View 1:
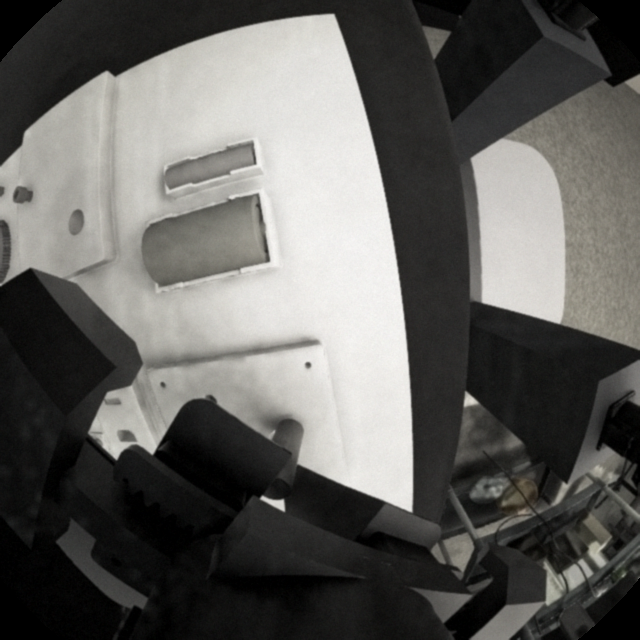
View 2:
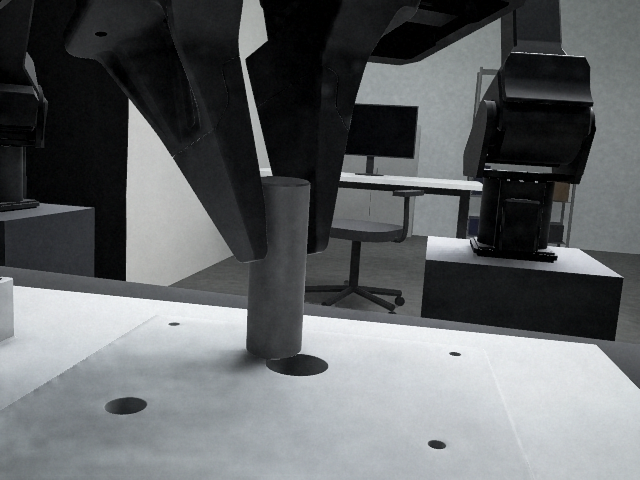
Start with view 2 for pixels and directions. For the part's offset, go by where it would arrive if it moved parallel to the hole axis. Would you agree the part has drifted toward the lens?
No
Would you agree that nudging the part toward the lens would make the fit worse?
No
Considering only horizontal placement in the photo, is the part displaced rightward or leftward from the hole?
It's displaced leftward.
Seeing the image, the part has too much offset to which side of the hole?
The left
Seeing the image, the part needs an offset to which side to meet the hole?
The right
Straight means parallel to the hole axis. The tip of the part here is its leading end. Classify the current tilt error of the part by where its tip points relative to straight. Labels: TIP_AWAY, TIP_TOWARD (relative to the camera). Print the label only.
TIP_AWAY
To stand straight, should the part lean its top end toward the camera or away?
away
